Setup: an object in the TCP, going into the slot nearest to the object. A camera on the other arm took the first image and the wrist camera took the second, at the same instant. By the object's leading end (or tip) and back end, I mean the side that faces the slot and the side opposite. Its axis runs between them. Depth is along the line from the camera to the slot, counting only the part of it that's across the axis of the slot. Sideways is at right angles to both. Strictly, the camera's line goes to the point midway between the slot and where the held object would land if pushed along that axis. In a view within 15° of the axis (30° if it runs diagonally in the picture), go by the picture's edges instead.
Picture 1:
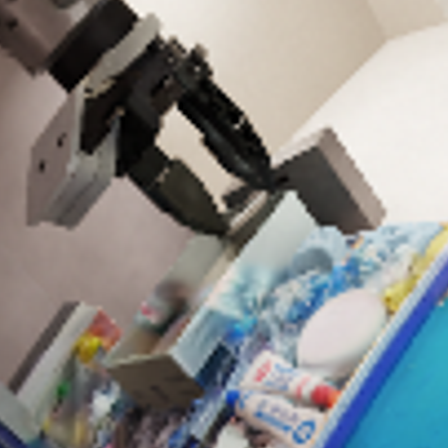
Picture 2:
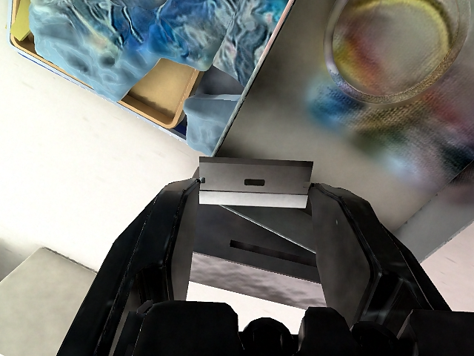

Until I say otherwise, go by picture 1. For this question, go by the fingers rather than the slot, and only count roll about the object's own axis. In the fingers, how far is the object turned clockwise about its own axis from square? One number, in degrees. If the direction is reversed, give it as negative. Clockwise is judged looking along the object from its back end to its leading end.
-1

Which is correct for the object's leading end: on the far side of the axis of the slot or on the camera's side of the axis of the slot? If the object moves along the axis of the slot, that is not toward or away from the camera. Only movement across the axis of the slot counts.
camera's side

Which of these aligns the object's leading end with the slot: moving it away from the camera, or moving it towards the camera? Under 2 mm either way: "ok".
away

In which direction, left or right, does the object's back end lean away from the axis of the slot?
right

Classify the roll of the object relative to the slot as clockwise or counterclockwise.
counterclockwise

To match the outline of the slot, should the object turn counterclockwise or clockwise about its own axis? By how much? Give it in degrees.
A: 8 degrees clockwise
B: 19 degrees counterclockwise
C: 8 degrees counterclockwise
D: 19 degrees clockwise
A
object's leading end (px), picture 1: (254, 202)
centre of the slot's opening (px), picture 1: (263, 190)
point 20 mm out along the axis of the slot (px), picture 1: (248, 213)
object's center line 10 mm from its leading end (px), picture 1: (247, 214)
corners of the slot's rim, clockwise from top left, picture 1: (238, 201), (286, 174), (290, 179), (242, 206)
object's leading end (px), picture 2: (252, 205)
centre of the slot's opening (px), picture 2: (277, 254)
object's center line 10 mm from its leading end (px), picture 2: (254, 182)
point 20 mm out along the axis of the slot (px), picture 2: (289, 219)
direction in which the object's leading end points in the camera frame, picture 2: [-0.05, 0.86, 0.51]
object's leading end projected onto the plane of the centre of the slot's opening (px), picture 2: (239, 257)
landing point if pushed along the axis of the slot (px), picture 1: (275, 171)

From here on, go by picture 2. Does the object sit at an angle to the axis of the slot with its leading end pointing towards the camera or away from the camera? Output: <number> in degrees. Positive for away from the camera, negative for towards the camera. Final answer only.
0
